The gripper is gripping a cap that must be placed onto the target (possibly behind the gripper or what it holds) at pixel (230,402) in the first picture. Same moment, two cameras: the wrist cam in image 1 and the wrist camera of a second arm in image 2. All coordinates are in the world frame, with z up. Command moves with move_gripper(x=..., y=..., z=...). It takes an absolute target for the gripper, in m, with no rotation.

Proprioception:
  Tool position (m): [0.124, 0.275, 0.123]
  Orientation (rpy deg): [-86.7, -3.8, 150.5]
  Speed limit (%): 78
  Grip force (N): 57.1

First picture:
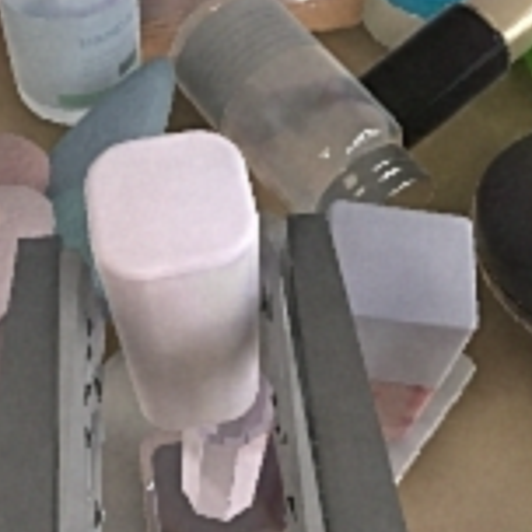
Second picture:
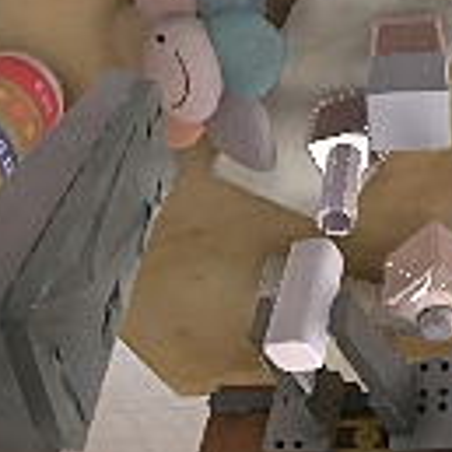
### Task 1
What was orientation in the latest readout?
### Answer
[-86.7, -3.8, 150.5]
